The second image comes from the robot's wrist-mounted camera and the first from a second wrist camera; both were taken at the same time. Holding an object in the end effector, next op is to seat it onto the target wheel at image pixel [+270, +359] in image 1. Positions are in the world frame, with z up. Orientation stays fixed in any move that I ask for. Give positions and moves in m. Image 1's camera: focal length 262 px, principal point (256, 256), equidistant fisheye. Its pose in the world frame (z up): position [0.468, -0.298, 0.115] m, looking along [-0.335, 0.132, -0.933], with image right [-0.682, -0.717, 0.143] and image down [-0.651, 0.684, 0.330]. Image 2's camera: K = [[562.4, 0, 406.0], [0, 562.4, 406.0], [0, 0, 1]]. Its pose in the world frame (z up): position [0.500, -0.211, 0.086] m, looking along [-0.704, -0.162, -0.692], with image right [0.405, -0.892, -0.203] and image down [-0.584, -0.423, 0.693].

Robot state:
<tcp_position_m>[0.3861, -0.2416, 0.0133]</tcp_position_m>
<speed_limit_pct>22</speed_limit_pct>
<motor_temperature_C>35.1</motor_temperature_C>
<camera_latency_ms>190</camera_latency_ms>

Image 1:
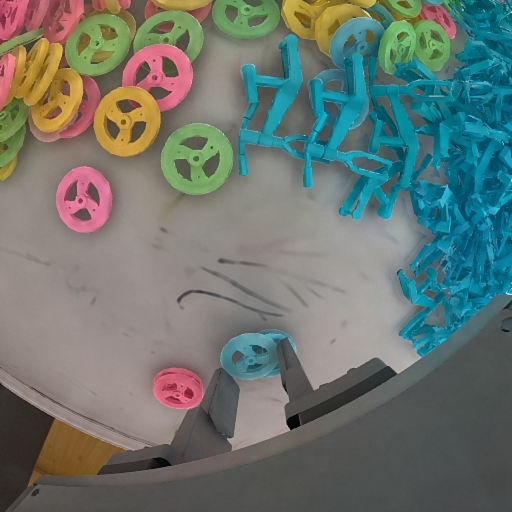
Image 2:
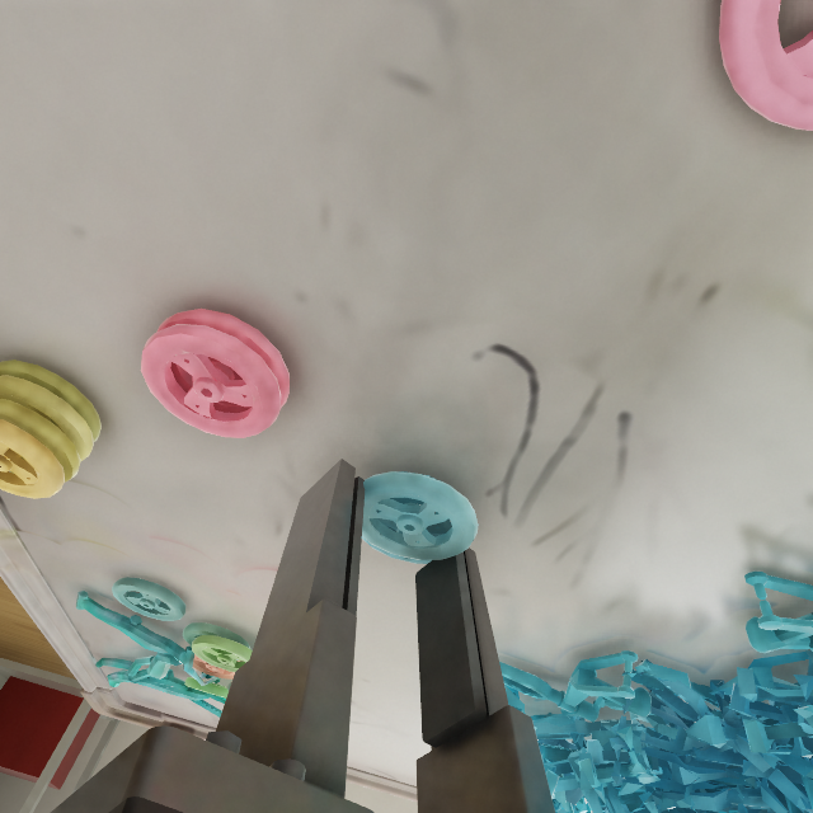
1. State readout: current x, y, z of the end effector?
[0.3861, -0.2416, 0.0133]

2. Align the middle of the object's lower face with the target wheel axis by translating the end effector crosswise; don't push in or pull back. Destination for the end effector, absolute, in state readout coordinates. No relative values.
[0.3743, -0.2457, 0.0133]
